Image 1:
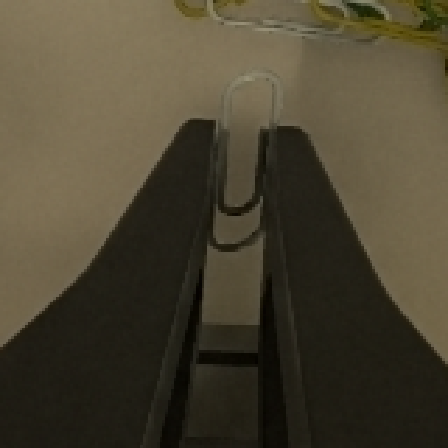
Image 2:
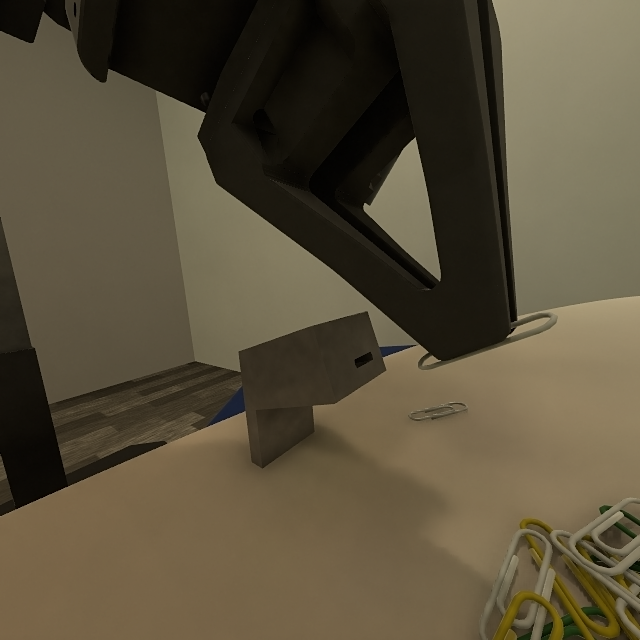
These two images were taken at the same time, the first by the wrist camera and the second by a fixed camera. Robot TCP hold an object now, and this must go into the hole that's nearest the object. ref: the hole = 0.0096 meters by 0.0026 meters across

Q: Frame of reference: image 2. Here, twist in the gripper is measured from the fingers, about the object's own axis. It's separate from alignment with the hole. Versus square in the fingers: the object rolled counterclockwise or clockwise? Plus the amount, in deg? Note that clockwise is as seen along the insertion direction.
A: 21 degrees counterclockwise
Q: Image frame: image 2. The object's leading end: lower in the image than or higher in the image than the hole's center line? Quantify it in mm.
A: 3.8 mm lower
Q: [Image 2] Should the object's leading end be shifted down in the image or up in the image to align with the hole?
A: up
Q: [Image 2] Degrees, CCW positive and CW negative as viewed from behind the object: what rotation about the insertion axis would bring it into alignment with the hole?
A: -18°
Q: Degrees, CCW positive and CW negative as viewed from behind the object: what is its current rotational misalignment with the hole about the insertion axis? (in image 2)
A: 18°
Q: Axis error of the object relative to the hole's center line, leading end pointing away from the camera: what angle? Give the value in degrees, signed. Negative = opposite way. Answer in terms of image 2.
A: 1
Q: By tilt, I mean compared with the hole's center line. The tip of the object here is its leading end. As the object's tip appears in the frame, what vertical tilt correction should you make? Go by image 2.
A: Tip tilted up
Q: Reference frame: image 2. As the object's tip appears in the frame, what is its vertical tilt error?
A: Tip tilted down
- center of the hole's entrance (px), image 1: (222,358)
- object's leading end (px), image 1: (235,250)
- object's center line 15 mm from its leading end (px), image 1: (241,166)
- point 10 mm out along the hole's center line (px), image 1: (225,304)
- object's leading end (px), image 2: (417,364)
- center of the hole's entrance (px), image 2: (364,359)
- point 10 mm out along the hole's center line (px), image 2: (394,353)
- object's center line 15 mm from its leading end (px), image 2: (478,342)
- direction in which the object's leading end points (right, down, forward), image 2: [-0.65, 0.41, 0.64]
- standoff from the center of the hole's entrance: 15.8 mm
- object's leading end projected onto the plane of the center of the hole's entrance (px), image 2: (366,372)
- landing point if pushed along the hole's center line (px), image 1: (228,338)
